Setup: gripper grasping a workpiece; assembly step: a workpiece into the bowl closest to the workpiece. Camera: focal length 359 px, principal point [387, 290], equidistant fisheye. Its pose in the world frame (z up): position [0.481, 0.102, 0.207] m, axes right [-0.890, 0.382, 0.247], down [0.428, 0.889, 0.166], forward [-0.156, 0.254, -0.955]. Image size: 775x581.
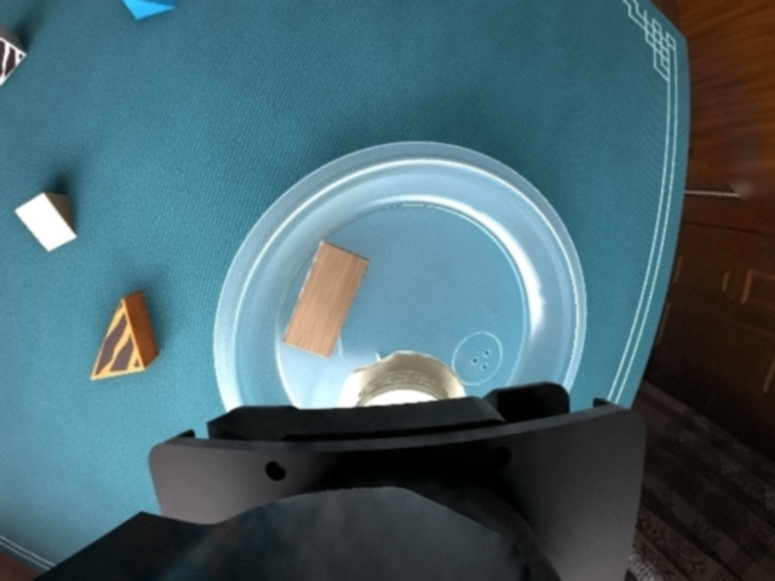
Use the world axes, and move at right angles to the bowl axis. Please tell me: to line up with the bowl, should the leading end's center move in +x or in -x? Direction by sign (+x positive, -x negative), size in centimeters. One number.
-2.81

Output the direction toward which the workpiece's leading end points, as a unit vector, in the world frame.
[-0.26, 0.07, -0.96]

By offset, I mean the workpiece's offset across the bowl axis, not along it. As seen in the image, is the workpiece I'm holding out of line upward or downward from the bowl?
downward

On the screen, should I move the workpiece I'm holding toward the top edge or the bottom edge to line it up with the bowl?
top

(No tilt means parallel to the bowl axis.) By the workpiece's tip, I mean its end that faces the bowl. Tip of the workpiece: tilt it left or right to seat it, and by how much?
Left by 16°

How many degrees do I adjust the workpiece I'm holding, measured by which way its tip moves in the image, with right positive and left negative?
-16°

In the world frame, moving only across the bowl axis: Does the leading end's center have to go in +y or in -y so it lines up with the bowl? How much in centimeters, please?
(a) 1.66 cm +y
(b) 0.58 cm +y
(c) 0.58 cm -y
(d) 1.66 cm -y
c

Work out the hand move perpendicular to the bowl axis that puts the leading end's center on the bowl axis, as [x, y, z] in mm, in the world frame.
[-28.1, -5.8, 0.0]

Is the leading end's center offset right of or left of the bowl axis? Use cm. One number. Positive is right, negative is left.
-2.35

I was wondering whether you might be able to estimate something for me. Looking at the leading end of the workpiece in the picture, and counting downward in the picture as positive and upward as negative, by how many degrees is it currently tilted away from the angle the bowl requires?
-2°
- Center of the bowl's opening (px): [433, 359]
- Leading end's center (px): [402, 409]
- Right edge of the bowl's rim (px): [576, 339]
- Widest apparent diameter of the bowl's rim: 360 px
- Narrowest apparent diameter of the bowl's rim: 325 px
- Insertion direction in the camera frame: [-0.25, -0.17, 0.95]
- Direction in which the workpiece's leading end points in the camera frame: [0.02, -0.21, 0.98]
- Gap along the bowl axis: 2.10 cm
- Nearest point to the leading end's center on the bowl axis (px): [448, 373]
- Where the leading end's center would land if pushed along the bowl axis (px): [391, 391]
